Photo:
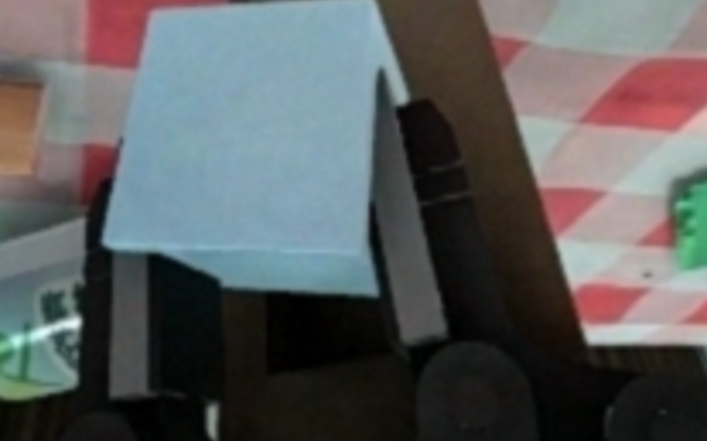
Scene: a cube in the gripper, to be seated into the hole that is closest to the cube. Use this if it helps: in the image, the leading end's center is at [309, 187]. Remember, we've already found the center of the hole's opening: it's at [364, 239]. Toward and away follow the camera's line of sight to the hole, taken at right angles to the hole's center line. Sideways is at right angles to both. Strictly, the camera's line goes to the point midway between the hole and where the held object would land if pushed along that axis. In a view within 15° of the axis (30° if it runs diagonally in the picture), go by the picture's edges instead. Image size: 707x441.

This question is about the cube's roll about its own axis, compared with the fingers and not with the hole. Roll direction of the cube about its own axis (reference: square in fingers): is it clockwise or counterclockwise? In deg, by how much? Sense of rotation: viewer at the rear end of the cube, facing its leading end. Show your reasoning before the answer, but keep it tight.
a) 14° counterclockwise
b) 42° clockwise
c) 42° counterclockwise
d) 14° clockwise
Across its leading end, its midline runs from [300, 292] to [317, 95]
Square in the fingers, that would run from [325, 290] to [295, 98]
So it's rolled about 14° clockwise
=> d
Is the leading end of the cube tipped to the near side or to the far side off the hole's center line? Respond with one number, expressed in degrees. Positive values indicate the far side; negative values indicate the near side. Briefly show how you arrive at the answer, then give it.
Leading end at [309, 187]
30 mm back along its center line: [254, 127]
If it were straight, that would be at [232, 94]
The difference has a component of 35.5 px to the near side
At about 4.9 px/mm, that's 35.5 / 4.9 = 7.2 mm
Its rear end leans asin(7.2 / 30) = 14° that way, so its leading end points to the far side
=> 14
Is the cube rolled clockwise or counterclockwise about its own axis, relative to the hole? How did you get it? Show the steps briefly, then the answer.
Across its leading end, its midline runs from [300, 292] to [317, 95]
Matched to the hole, that would run from [323, 291] to [297, 98]
So it's rolled about 13° clockwise
=> Clockwise
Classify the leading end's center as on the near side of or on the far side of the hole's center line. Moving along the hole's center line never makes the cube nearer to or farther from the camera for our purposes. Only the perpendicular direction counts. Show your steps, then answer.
Leading end at [309, 187], hole at [364, 239]
Gap along the axis ≈ 8.5 mm
Pushed straight in, it lands at [326, 208]
Its miss has a component of 48.3 px to the far side
Scale that way ≈ 4.73 px/mm
Offset = 48.3 / 4.73 = 10.2 mm
=> Far side
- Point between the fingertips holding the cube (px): [272, 163]
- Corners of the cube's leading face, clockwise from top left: [231, 98], [409, 92], [404, 297], [204, 287]
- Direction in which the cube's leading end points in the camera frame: [0.26, 0.44, 0.86]
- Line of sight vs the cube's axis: 22°
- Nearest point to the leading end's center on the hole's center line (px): [348, 219]
